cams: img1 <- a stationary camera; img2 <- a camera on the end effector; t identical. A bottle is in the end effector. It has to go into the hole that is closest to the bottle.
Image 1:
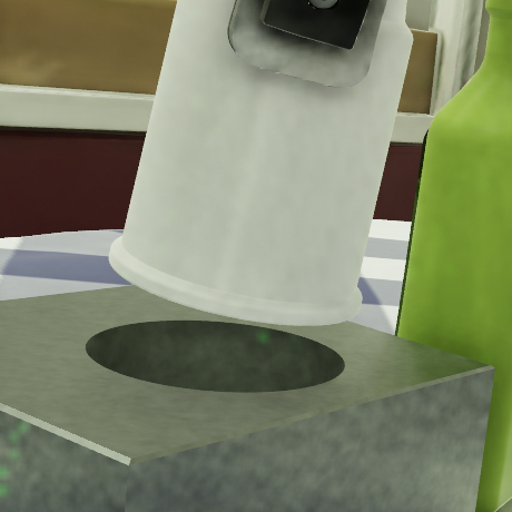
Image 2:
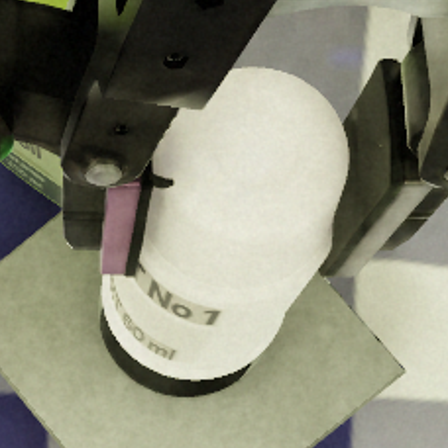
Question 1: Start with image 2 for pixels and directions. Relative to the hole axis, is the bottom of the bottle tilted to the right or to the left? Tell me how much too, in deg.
3° left
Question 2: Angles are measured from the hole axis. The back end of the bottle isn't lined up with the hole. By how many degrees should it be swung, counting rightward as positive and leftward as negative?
-3°
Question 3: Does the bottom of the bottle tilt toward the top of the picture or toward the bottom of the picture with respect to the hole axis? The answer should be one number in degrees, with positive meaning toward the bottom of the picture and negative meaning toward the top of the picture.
+6
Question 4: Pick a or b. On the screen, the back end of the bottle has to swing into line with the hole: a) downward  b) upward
a
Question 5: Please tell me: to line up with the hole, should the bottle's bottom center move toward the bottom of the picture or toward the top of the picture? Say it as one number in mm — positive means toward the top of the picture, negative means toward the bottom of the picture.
-1.9
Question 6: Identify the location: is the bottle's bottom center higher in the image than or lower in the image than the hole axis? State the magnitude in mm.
1.9 mm higher
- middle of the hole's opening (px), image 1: [218, 353]
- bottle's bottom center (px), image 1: [237, 282]
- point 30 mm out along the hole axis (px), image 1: [235, 189]
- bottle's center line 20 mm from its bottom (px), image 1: [262, 175]
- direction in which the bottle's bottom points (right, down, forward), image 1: [-0.27, 0.95, 0.19]
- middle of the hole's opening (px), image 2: [186, 310]
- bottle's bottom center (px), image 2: [193, 291]
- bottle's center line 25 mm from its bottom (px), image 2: [210, 252]
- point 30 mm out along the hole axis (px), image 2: [197, 283]
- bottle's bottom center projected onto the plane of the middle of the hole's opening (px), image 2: [188, 303]
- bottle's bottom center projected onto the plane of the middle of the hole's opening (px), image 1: [230, 354]
